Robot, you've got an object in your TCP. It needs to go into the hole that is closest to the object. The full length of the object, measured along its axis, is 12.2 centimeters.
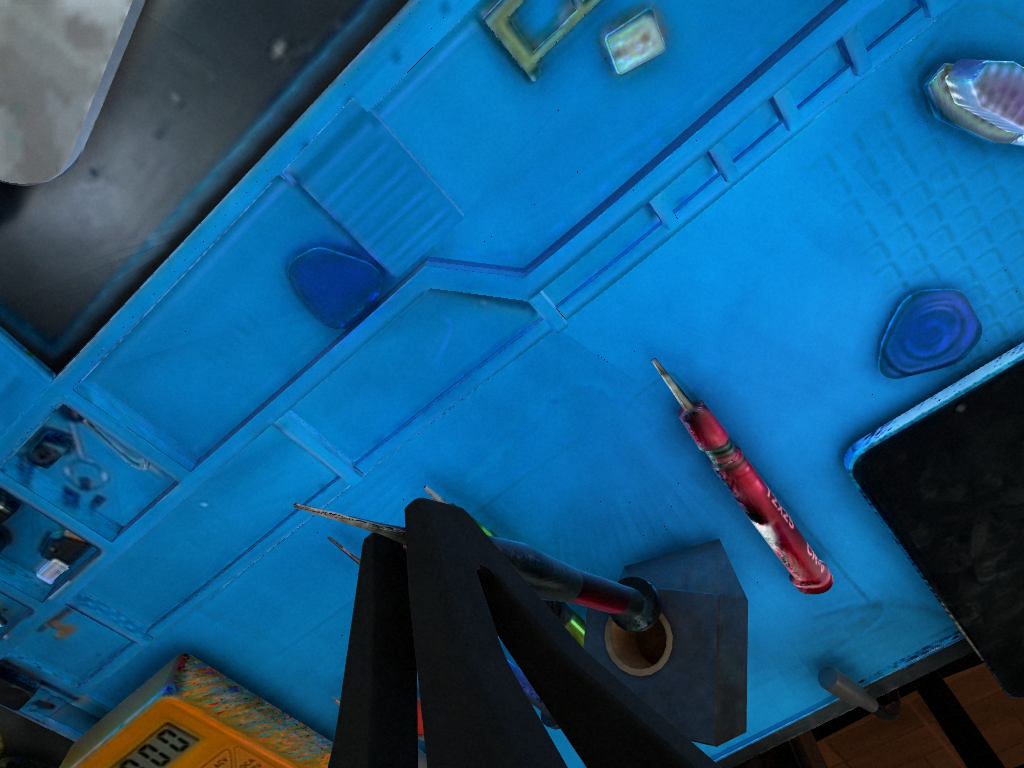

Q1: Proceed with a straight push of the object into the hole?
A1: Not yet. Swing the object's tail end 4 deg down in the image and 3 deg toward the camera, pivoting on its leading end. Shift the object 9 mm down in the image and 1 mm away from the camera. Then push it straight in.
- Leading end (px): (638, 605)
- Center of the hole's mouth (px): (637, 637)
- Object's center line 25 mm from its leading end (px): (598, 593)
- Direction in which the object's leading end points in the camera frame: [0.55, 0.37, 0.75]
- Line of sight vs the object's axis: 24 deg
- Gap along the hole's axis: 3 mm
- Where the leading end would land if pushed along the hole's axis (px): (642, 605)
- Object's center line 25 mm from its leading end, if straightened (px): (603, 600)
